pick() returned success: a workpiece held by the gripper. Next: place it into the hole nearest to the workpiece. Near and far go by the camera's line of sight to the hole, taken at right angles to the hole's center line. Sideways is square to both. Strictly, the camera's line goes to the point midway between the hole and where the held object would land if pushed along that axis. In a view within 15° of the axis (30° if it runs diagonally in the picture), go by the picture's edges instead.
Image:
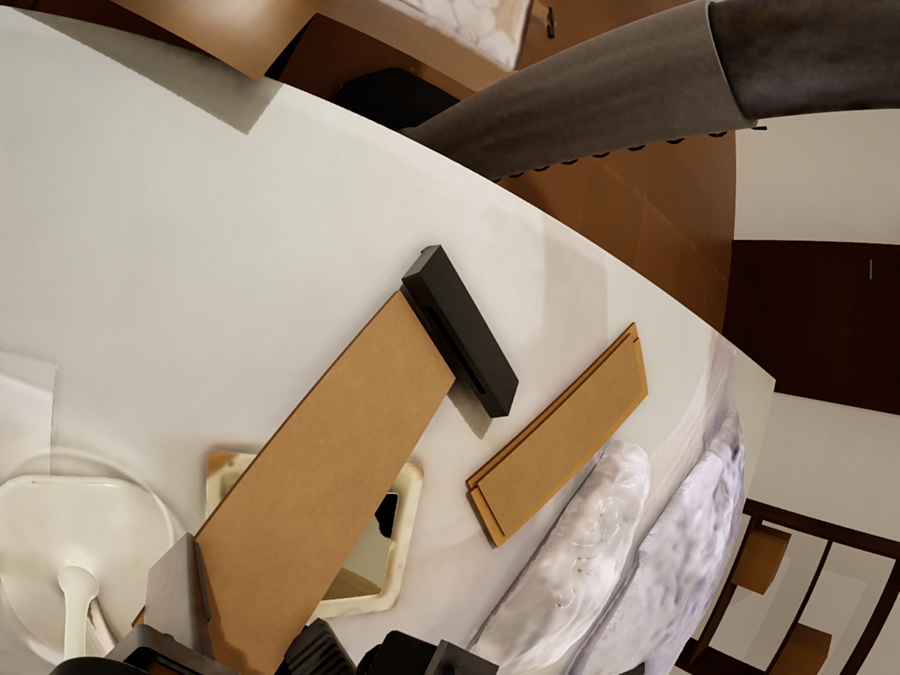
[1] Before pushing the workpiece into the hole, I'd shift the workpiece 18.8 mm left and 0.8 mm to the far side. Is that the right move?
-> No. That move goes the wrong way. Tilt the workpiece's tail end 4° right and 5° to the near side, pivoting on its leading end. Shift the workpiece 18.8 mm right and 0.8 mm to the far side. Then slide it straight in.
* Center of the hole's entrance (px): (457, 353)
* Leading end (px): (427, 336)
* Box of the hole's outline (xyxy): [426, 306, 486, 394]
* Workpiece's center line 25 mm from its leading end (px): (405, 368)
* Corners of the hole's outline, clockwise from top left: (426, 308), (431, 306), (486, 393), (480, 394)
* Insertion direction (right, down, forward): [0.32, -0.61, 0.72]
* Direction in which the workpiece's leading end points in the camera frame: [0.42, -0.63, 0.66]
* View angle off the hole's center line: 45°
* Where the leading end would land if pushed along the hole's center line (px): (427, 336)
